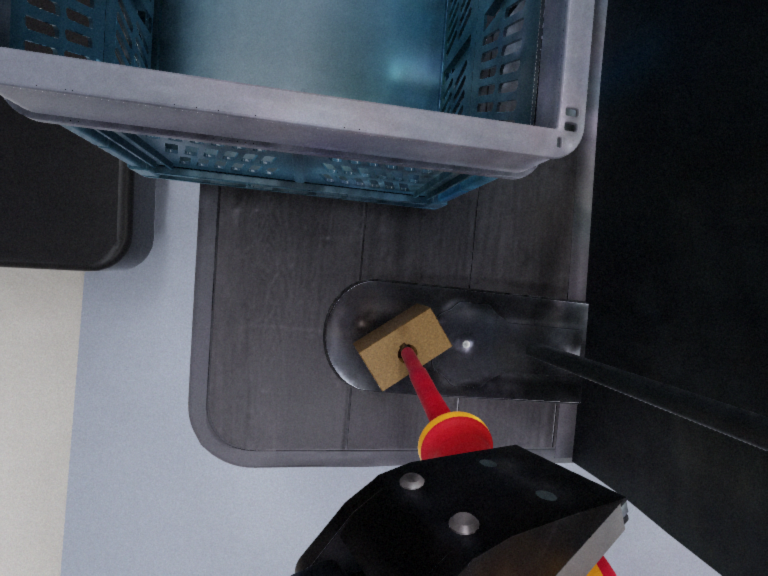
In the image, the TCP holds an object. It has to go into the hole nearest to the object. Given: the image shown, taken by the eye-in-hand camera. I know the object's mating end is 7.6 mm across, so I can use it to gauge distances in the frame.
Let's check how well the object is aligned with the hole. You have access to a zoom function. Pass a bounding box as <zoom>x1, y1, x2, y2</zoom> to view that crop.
<zoom>350, 290, 450, 390</zoom>
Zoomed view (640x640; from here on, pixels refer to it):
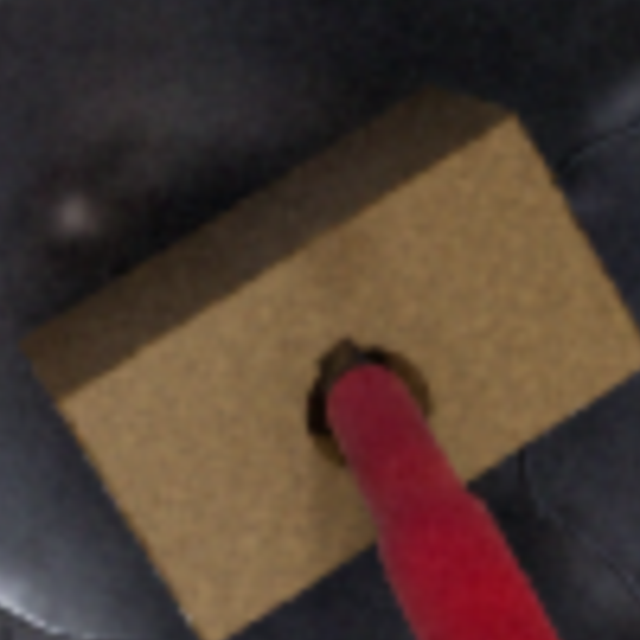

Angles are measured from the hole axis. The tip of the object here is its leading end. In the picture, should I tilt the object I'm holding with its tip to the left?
Yes

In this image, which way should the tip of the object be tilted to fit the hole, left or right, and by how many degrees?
Left, 4.1 degrees

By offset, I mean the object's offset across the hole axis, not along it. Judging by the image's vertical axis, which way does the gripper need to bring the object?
Down

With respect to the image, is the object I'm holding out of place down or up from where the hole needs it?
up

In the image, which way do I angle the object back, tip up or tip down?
Tip down

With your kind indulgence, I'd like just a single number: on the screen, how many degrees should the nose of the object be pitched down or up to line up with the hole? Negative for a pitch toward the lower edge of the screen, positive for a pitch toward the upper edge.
-8.3°
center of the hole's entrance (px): (369, 411)
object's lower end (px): (337, 348)
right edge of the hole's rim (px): (432, 408)
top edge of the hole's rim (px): (369, 346)
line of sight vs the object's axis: 21.0°
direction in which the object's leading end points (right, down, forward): [-0.12, -0.19, 0.97]
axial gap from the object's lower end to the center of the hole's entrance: 6 mm
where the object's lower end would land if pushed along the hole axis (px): (322, 336)
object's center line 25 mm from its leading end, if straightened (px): (406, 401)
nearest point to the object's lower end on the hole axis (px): (385, 424)
